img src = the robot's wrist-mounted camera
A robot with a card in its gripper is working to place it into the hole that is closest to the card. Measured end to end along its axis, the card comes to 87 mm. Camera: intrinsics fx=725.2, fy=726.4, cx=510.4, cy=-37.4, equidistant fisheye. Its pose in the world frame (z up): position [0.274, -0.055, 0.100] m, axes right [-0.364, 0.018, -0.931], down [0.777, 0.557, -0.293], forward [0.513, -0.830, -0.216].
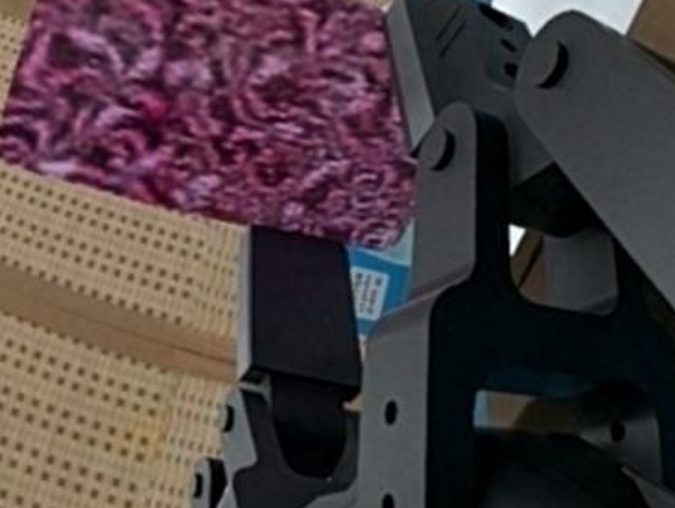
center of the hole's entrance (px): [564, 200]
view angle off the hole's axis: 69 degrees
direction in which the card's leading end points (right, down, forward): [0.75, 0.35, 0.57]
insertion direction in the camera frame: [0.93, 0.29, 0.22]
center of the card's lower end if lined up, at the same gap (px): [488, 183]
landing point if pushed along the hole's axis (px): [519, 179]
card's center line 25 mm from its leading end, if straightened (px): [337, 133]

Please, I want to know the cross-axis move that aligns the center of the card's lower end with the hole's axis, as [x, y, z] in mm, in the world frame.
[-19.8, 19.8, 0.0]

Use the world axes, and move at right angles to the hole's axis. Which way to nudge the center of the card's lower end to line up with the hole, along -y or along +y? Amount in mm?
20 mm +y

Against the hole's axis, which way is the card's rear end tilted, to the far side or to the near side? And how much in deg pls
23 degrees to the near side

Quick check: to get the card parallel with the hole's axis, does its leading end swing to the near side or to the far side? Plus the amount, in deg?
23 degrees to the near side

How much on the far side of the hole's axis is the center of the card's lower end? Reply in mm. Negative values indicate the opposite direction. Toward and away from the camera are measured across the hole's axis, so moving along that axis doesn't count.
28

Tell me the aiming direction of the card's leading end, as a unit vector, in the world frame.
[0.29, -0.27, -0.92]

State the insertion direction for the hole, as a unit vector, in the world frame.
[0.00, 0.00, -1.00]
